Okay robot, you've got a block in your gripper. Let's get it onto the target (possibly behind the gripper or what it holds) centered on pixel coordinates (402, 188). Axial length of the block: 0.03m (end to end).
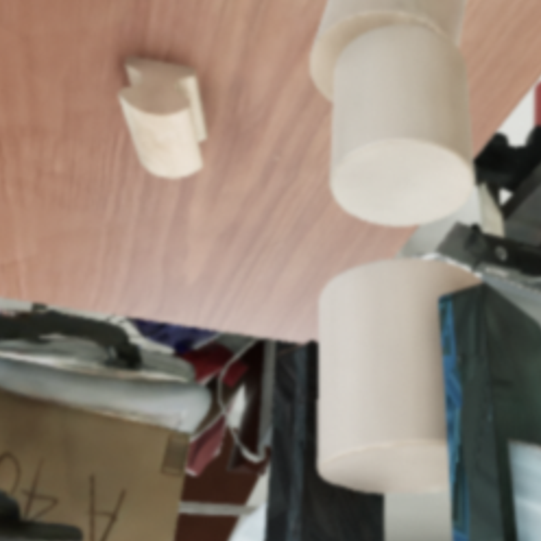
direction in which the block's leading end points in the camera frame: [-0.03, -0.87, 0.49]
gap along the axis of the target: 28 mm
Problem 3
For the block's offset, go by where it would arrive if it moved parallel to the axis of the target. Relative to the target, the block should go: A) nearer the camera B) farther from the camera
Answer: B
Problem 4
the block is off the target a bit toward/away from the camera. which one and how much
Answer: toward, 7 mm
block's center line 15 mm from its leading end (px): (407, 381)
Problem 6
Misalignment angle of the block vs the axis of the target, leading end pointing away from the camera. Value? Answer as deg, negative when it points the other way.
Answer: 0
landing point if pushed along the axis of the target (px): (400, 166)
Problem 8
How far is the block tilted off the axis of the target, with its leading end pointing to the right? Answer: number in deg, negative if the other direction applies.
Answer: -1
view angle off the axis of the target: 55°
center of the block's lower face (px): (403, 298)
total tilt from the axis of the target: 1°
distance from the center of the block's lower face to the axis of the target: 7 mm
